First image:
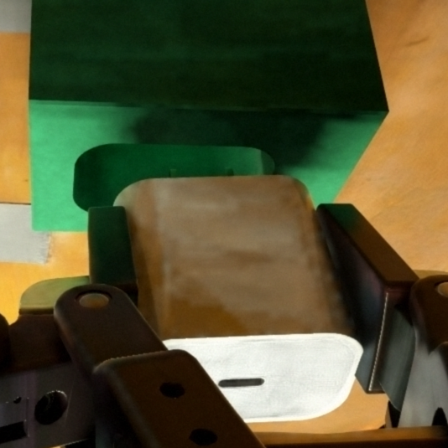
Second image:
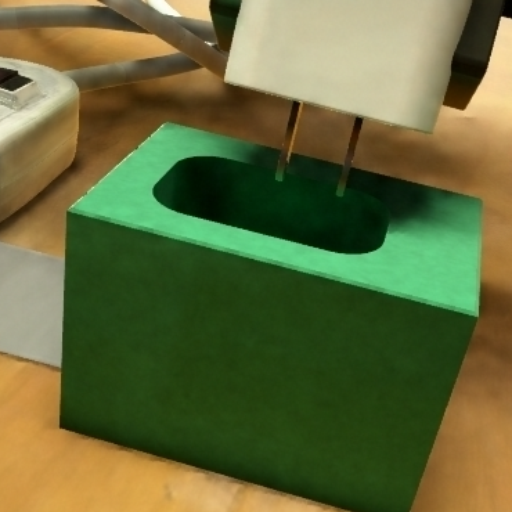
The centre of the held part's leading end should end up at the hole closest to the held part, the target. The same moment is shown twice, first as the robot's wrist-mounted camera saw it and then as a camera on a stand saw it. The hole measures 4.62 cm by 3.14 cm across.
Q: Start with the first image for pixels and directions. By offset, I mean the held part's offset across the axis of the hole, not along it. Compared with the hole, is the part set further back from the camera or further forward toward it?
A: Further forward
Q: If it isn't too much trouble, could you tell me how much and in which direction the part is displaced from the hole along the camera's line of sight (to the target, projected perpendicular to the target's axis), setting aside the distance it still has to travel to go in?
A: 5.4 mm toward the camera
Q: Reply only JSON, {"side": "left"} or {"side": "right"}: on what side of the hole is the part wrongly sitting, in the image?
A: {"side": "right"}
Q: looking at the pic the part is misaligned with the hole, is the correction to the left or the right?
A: to the left
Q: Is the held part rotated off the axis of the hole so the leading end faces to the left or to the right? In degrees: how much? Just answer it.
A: 4° left
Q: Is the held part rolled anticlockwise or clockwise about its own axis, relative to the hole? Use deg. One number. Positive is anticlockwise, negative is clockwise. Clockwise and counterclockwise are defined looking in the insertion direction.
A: 3
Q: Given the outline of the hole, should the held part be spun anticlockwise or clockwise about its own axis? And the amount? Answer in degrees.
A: 3° clockwise
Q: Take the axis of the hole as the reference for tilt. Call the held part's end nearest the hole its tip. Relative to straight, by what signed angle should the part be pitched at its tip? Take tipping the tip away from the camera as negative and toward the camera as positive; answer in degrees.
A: +16°
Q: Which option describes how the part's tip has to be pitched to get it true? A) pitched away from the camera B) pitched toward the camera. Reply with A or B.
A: B
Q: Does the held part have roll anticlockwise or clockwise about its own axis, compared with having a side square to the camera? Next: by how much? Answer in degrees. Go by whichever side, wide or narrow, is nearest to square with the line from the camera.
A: 14° clockwise
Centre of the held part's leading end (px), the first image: (199, 175)
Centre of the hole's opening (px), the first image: (171, 183)
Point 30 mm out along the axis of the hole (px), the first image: (178, 298)
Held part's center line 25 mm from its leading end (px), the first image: (215, 253)
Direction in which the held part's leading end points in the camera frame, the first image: [-0.06, -0.73, 0.68]
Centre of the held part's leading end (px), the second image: (309, 188)
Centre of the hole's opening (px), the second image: (275, 201)
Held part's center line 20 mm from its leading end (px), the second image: (334, 89)
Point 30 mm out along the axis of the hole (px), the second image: (302, 50)
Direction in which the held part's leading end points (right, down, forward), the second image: [-0.24, 0.93, 0.28]
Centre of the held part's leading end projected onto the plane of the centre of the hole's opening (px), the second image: (307, 195)
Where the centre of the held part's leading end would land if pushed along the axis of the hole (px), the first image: (198, 168)
